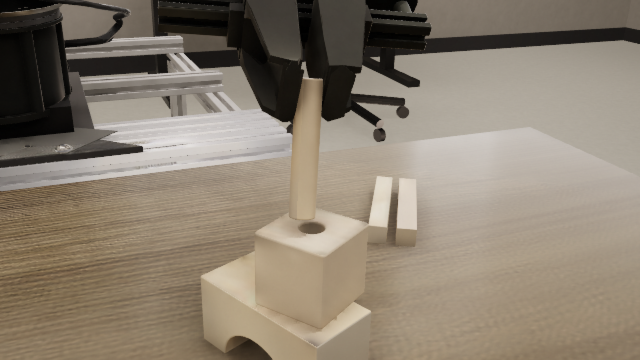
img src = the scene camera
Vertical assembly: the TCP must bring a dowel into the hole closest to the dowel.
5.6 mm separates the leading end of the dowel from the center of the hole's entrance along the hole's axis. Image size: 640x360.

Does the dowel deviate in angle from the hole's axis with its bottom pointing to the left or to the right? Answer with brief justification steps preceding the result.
Bottom at (301, 217)
30 mm back along its center line: (306, 131)
If it were straight, that would be at (303, 135)
The difference has a component of 3.4 px to the right
At about 3.01 px/mm, that's 3.4 / 3.01 = 1.1 mm
Its top leans asin(1.1 / 30) = 2° that way, so its bottom points to the left
Answer: left
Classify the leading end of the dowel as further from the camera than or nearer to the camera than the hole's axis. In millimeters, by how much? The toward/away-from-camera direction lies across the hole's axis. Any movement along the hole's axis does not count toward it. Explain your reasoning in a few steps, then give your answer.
Bottom at (301, 217), hole at (311, 227)
Gap along the axis ≈ 5.6 mm
Pushed straight in, it lands at (301, 231)
Its miss has a component of 4.8 px nearer to the camera
Scale that way ≈ 1.32 px/mm
Offset = 4.8 / 1.32 = 3.6 mm
Answer: 3.6 mm nearer
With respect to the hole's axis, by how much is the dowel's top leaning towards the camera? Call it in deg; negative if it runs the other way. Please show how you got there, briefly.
If it were straight, the dowel would be seen about 64° from end-on
It's seen about 77° from end-on
Its top leans 77 - 64 = 13° further from the camera, so its bottom points nearer to the camera
Answer: -13
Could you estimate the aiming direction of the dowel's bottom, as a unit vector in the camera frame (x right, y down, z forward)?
[-0.06, 0.98, 0.17]
